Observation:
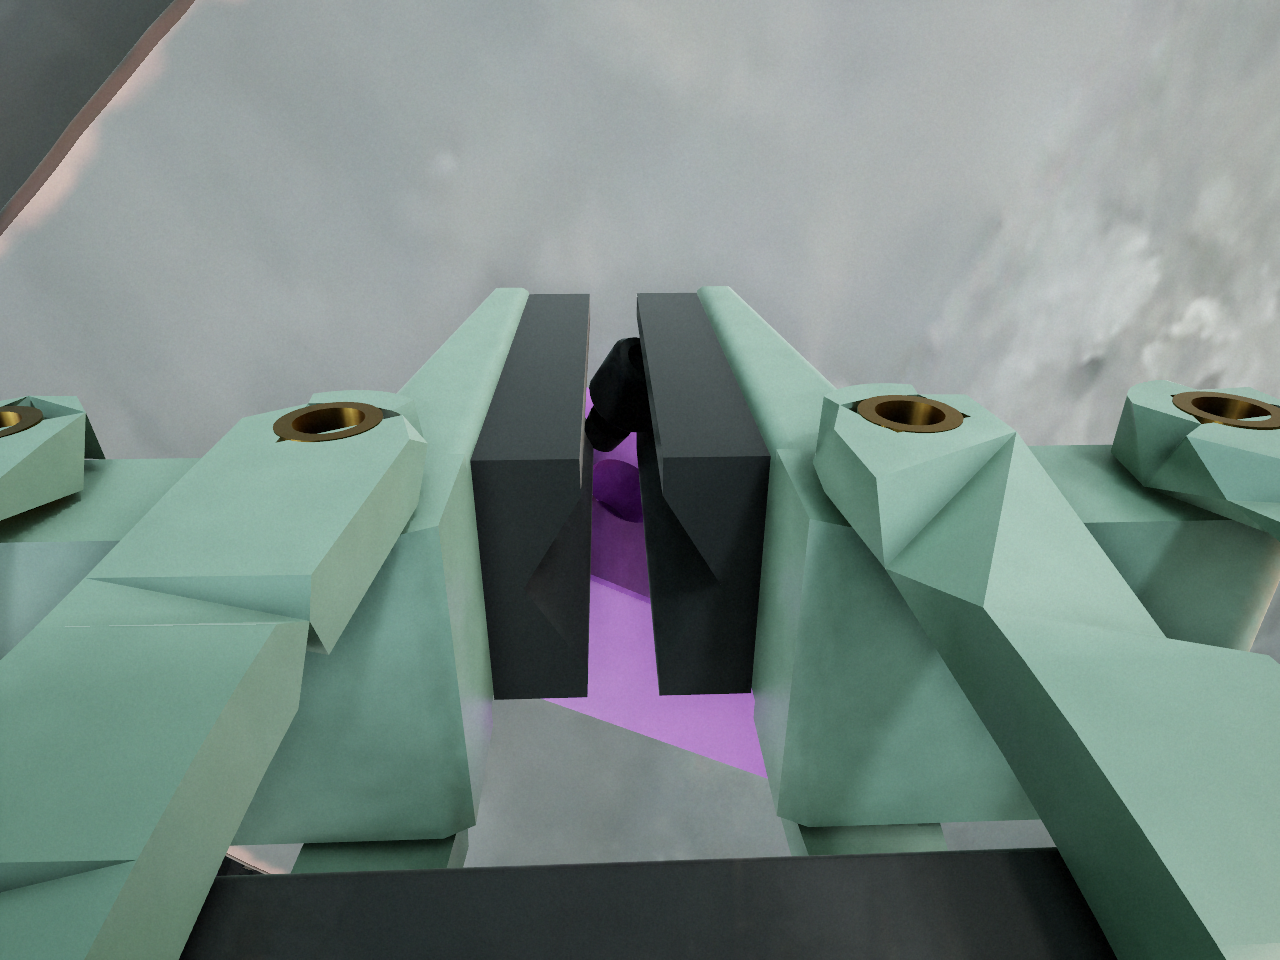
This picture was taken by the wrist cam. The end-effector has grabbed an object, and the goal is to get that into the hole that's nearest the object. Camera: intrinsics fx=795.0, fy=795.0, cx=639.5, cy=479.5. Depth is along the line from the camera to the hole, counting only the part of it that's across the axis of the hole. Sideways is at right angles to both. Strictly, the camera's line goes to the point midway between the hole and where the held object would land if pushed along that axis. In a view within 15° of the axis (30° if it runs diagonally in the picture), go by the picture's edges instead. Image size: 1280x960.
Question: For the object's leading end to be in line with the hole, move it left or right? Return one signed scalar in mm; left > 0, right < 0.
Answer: -6.8
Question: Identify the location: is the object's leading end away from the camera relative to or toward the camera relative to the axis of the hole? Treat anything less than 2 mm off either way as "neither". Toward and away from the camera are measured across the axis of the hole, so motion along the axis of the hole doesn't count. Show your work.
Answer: Leading end at (597, 438), hole at (625, 490)
Gap along the axis ≈ 3.4 mm
Pushed straight in, it lands at (587, 455)
Its miss has a component of 7.0 px away from the camera
Scale that way ≈ 4.83 px/mm
Offset = 7.0 / 4.83 = 1.4 mm
Answer: neither
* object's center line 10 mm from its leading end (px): (634, 387)
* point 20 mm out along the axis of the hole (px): (702, 385)
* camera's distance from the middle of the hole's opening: 10.6 cm
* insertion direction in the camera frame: [-0.46, 0.62, 0.63]
